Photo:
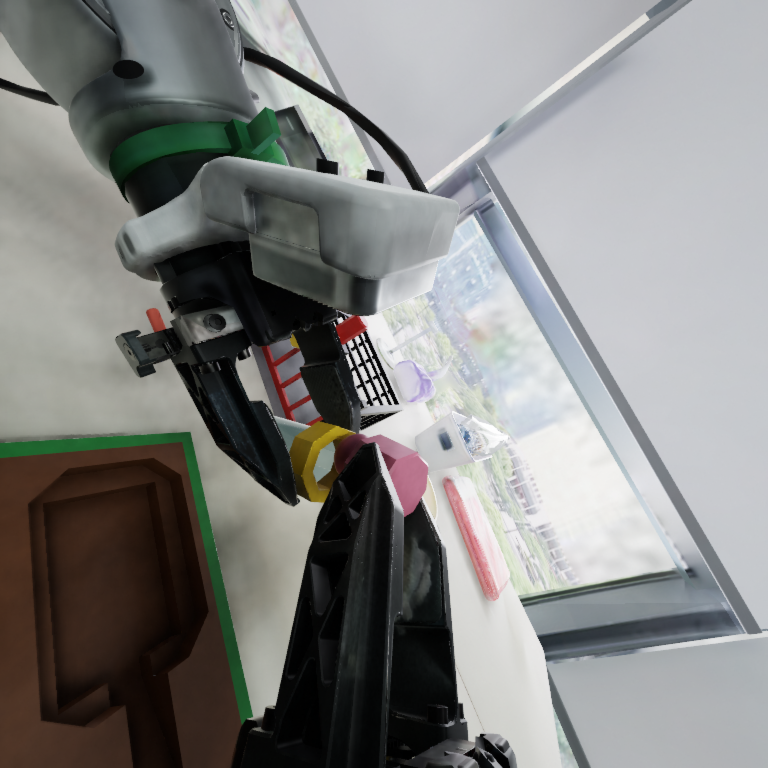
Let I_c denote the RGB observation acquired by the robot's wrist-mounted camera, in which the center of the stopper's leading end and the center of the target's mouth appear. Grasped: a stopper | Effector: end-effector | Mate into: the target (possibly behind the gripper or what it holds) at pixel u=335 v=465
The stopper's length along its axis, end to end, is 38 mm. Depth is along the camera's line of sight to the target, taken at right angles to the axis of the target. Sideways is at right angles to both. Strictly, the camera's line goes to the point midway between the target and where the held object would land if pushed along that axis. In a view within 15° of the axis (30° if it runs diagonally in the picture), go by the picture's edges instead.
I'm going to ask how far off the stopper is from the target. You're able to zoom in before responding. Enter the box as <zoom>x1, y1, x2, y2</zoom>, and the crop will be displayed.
<zoom>260, 340, 460, 540</zoom>
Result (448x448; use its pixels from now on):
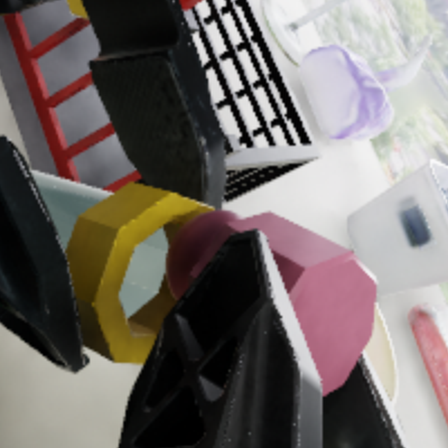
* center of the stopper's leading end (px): [201, 252]
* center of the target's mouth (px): [168, 280]
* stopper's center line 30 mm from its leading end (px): [296, 313]
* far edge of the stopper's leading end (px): [231, 265]
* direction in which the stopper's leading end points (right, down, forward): [-0.66, -0.19, 0.72]
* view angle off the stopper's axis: 43 degrees
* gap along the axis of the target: 3 mm
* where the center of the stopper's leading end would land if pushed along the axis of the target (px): [191, 249]

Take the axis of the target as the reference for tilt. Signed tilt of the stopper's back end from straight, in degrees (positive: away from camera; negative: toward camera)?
-5°

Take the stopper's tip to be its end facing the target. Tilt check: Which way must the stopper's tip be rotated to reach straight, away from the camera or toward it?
The tip must be rotated 5° toward the camera.

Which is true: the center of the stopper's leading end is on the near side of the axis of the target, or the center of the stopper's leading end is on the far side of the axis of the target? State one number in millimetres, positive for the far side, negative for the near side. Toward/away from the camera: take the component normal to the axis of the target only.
+3

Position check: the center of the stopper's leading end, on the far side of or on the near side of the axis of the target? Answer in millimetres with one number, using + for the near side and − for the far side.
-3

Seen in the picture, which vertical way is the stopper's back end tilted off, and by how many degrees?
Down, 9°

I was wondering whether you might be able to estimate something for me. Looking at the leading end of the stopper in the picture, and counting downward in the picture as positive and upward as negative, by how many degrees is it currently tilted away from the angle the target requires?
-9°

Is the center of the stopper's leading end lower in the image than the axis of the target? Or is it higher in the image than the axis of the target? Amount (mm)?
higher, 8 mm
